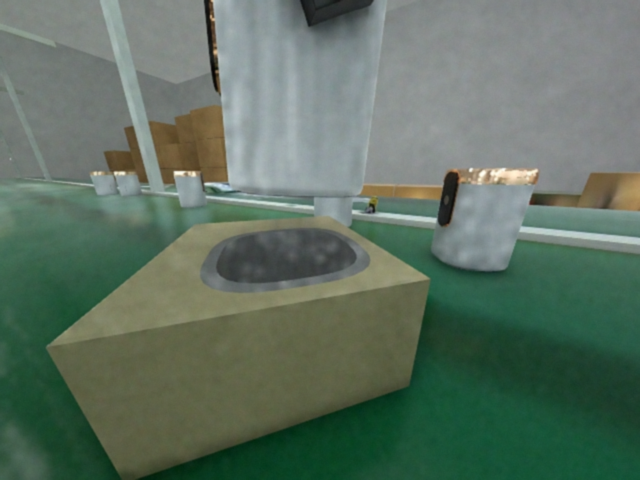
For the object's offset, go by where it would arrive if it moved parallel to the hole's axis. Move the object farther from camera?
No
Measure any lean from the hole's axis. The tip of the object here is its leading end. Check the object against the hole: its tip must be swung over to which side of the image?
Right
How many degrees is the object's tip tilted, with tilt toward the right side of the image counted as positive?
-4°
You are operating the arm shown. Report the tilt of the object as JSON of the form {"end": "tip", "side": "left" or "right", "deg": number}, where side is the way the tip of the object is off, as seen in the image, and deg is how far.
{"end": "tip", "side": "left", "deg": 4}
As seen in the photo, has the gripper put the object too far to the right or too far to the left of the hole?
It has put it too far to the right.
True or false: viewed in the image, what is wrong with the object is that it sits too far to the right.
True
